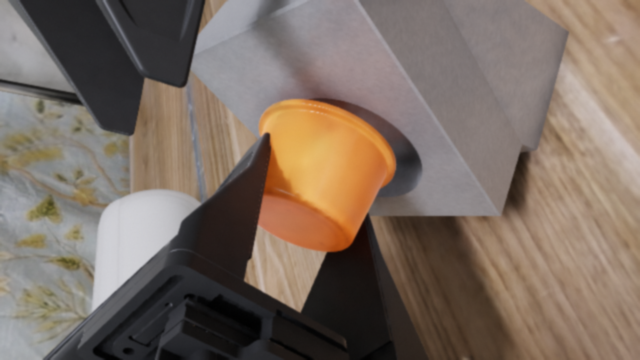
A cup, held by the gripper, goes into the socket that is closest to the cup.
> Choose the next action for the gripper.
Tilt the cup's rear end 5° left, pivoting on its leading end. Move the cup 10.1 mm right. Then guide it straight in.
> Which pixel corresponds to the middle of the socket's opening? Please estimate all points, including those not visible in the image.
(350, 152)
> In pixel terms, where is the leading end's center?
(326, 148)
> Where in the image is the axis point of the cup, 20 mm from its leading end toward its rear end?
(310, 186)
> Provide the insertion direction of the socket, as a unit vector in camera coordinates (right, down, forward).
[0.42, -0.78, 0.47]
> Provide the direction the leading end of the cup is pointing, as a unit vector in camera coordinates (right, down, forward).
[0.34, -0.82, 0.46]
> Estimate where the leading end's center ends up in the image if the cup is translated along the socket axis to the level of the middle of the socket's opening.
(330, 141)
